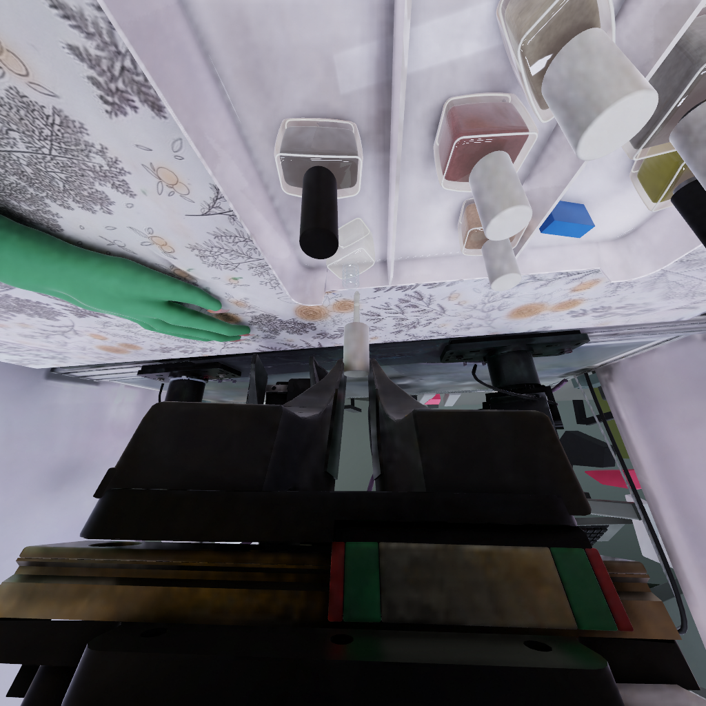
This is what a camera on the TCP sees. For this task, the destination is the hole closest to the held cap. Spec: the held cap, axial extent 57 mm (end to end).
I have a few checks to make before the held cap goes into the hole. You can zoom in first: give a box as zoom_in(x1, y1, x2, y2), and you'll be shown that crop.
zoom_in(310, 250, 410, 350)
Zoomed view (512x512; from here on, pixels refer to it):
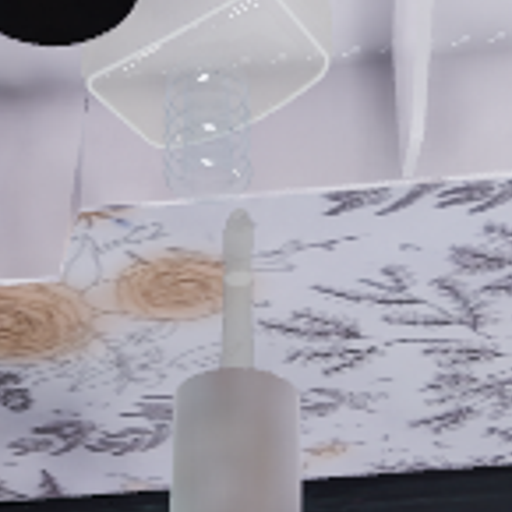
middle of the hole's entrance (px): [208, 181]
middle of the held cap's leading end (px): [238, 213]
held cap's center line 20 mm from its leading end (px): [237, 347]
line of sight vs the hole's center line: 53.0°
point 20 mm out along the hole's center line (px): [210, 315]
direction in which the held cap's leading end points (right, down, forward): [0.01, -0.93, 0.36]
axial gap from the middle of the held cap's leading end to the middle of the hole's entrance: 0.3 cm
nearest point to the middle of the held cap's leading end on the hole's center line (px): [208, 199]
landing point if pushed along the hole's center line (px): [238, 195]
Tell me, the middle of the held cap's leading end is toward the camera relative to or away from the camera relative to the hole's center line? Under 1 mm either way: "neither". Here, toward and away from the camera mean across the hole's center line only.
away
